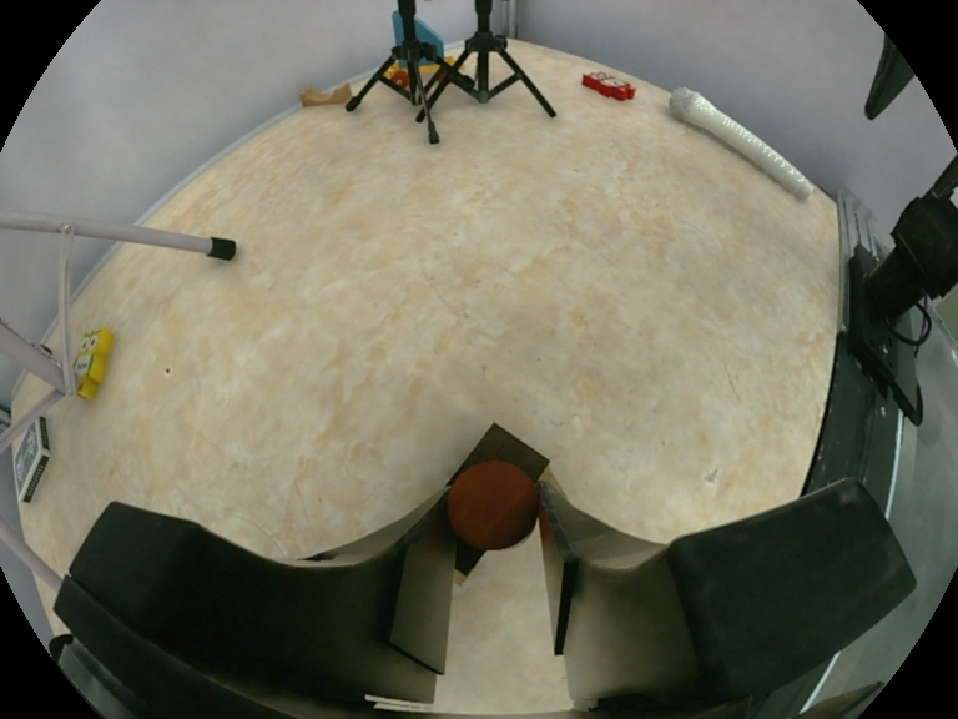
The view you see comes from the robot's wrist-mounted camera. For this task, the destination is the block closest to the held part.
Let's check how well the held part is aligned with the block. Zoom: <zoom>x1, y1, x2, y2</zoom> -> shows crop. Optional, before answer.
<zoom>330, 330, 690, 690</zoom>
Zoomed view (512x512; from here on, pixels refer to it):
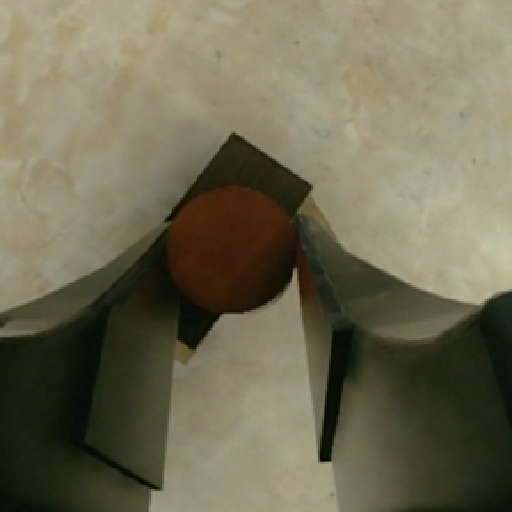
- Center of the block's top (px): (214, 239)
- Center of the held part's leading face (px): (240, 263)
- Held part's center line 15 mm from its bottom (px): (236, 256)
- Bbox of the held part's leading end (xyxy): [188, 212, 294, 315]
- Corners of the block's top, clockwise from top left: (233, 129), (315, 185), (193, 352), (108, 288)
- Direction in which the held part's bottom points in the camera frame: [0.13, 0.52, 0.85]
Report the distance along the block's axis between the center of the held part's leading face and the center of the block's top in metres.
Can't tell exactly from nearly end-on: probably 0.0000 to 0.0060 m. A side view would help.
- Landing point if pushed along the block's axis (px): (240, 263)
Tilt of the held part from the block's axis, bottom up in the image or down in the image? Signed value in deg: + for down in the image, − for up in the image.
5.8
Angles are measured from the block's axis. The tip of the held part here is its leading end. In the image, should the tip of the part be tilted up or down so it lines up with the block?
up
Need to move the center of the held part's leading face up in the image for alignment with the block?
Yes
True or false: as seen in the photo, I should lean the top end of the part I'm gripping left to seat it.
False
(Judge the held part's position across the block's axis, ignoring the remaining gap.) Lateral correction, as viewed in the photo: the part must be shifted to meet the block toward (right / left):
Left
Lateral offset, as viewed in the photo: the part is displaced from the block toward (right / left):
Right
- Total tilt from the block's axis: 9.3°
